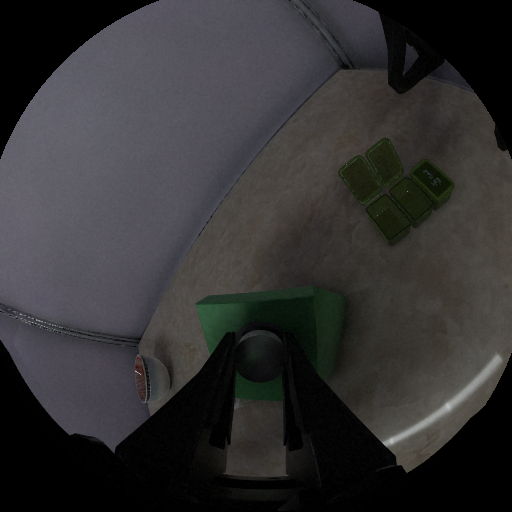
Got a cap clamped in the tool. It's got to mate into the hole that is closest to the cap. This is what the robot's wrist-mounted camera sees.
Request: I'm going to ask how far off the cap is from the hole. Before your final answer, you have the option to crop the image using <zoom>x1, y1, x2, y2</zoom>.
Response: <zoom>210, 310, 310, 410</zoom>
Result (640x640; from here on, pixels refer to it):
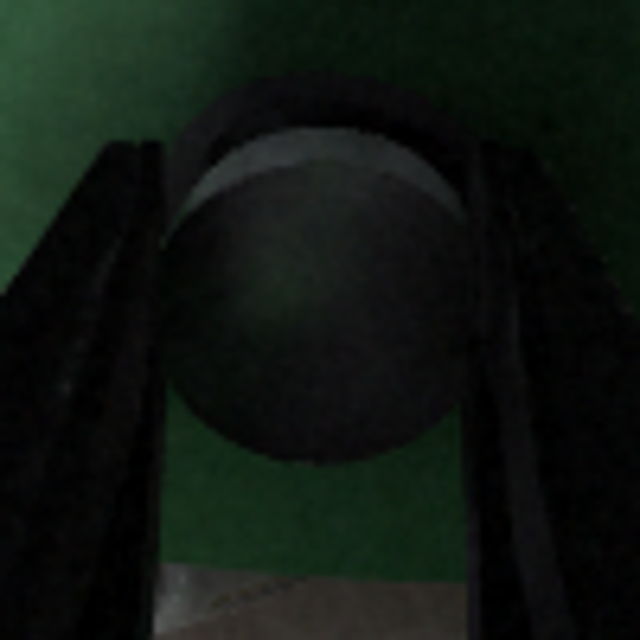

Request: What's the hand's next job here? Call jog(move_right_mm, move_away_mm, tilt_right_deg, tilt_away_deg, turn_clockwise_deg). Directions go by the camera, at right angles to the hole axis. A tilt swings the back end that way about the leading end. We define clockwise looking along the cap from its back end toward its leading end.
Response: jog(0.0, 0.5, -6, 21, 0)

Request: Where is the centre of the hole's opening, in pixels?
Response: [337, 235]

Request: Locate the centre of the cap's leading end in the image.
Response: [322, 273]

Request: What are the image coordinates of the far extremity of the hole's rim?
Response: [295, 340]

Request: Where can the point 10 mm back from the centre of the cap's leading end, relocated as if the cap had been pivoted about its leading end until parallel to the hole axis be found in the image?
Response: [295, 338]

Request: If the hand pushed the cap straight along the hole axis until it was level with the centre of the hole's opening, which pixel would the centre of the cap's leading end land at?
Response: [338, 231]
